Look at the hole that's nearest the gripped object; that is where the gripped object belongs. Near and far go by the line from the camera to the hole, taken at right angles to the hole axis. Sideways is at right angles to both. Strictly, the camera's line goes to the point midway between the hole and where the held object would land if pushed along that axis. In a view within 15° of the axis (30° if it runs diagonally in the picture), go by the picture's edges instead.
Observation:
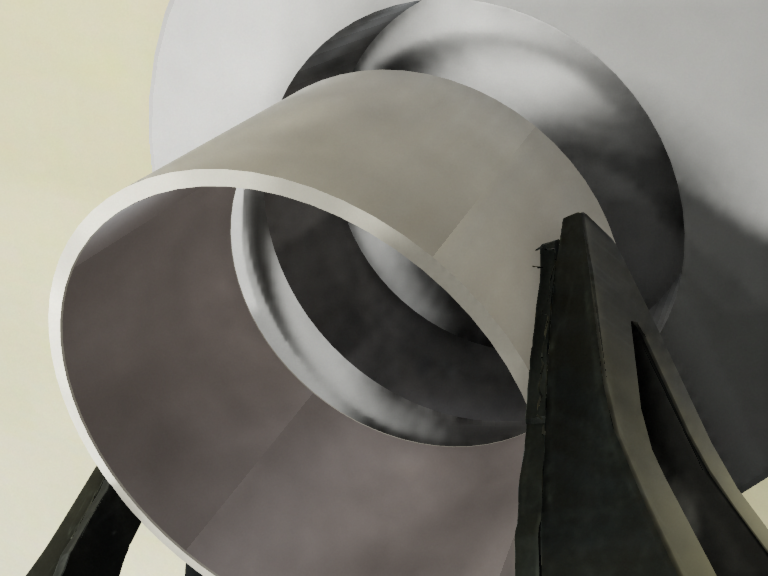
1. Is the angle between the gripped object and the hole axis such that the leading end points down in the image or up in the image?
Up

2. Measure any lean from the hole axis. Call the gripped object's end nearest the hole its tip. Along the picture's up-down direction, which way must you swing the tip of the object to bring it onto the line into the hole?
Downward

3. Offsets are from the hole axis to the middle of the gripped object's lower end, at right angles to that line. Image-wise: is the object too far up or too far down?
Too far down

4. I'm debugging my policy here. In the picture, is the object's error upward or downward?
Downward

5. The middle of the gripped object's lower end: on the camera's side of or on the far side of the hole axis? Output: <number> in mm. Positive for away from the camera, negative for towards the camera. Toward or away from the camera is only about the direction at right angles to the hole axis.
12.8

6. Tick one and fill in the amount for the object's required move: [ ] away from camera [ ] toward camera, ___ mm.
Toward camera, 12.8 mm
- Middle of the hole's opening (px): (449, 232)
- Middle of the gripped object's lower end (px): (404, 283)
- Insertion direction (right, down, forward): [0.44, -0.42, 0.80]
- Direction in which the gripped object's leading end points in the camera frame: [0.39, -0.46, 0.80]
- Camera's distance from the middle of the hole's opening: 14.6 cm
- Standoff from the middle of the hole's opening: 3.7 mm
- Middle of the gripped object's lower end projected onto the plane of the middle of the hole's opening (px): (412, 275)
